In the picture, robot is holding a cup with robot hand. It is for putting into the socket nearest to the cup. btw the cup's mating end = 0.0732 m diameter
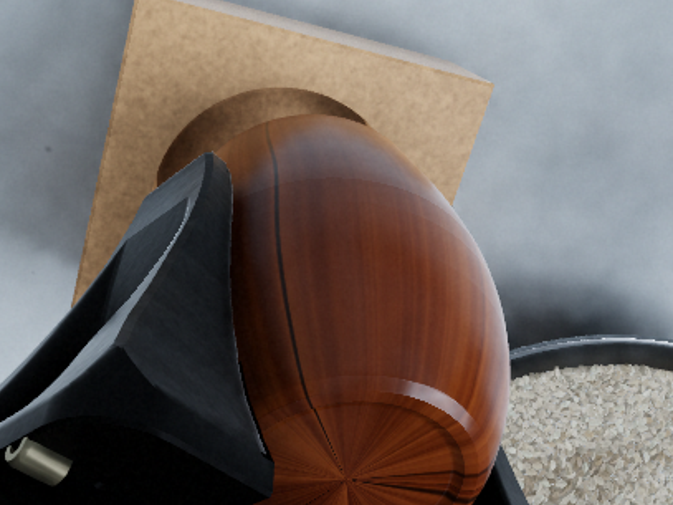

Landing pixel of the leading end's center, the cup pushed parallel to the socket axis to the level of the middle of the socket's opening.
(296, 192)
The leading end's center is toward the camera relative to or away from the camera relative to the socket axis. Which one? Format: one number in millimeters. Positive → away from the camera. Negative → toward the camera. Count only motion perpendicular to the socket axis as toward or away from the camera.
-3.6
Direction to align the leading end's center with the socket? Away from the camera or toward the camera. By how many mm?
Away, 3.6 mm
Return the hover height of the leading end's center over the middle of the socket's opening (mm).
20.9 mm
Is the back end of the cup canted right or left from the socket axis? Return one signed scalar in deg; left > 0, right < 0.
6
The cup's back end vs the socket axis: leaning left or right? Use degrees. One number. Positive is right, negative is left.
-6
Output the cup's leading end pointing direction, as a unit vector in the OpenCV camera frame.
[-0.06, -0.50, 0.87]
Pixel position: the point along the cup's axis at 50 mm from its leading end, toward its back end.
(326, 352)
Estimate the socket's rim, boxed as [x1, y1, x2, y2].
[151, 87, 399, 321]
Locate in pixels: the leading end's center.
(305, 218)
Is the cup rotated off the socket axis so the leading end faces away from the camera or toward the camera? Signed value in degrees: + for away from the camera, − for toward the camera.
-11
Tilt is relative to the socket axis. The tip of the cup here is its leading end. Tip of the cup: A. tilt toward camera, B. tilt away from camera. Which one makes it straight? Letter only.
B
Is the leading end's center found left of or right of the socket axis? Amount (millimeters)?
Right, 6.9 mm
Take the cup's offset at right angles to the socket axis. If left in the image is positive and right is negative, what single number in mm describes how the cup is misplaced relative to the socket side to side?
-6.9 mm
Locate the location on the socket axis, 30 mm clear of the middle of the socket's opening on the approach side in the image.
(288, 251)
